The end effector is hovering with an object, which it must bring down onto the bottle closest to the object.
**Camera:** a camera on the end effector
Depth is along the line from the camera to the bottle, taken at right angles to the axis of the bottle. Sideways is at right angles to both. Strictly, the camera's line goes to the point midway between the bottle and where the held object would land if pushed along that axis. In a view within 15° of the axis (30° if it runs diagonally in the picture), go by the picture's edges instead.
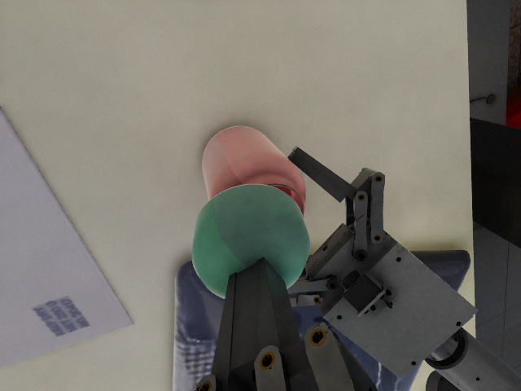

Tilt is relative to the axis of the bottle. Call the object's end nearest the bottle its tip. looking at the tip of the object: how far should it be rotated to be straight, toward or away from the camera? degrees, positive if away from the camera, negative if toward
+2°
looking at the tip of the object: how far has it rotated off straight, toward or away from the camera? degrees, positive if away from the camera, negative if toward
-2°
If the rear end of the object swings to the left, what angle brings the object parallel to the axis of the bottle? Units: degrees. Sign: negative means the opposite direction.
-9
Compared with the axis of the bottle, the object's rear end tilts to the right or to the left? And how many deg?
9° left
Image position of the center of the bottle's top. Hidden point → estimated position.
(268, 217)
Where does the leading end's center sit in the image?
(248, 229)
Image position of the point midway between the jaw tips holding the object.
(257, 281)
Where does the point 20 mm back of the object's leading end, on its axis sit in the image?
(251, 249)
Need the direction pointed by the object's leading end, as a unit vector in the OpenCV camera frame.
[-0.11, -0.52, 0.85]
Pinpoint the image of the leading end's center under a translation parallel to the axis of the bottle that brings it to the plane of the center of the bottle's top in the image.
(245, 221)
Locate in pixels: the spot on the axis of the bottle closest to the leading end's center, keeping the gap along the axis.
(272, 225)
